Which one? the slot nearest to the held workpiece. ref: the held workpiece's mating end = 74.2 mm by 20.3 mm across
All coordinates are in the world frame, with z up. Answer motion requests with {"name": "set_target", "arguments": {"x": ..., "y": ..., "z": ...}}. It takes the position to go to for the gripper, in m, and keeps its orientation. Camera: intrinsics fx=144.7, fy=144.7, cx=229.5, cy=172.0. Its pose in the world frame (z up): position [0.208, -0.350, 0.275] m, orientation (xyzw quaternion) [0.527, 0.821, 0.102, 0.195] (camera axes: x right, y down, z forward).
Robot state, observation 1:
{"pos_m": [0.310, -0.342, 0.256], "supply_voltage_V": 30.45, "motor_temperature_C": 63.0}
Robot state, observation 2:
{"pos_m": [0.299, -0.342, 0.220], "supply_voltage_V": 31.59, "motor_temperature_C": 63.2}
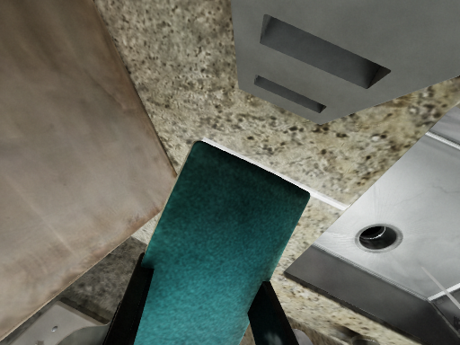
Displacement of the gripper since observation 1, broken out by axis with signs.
[-0.011, 0.000, -0.036]

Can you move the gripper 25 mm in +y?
{"name": "set_target", "arguments": {"x": 0.299, "y": -0.317, "z": 0.220}}
